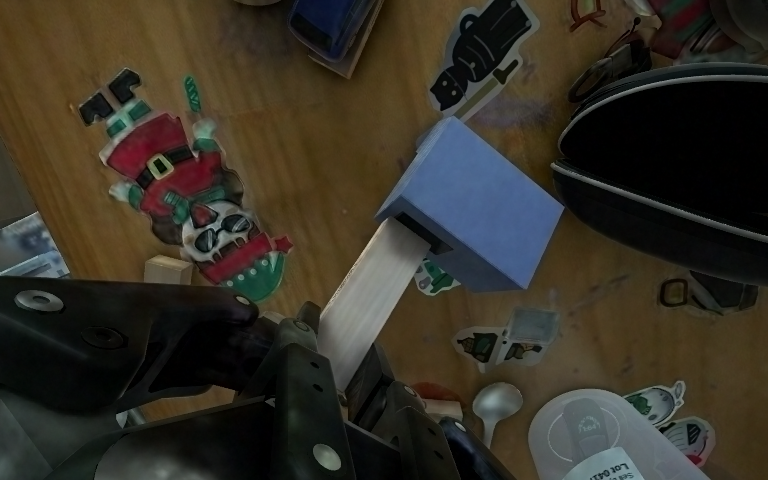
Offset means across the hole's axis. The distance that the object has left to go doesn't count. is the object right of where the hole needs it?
no

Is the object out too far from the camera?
Yes

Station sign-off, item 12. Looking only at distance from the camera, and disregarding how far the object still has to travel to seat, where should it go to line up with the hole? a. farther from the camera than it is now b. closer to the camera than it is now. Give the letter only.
b

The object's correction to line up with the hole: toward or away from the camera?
Toward
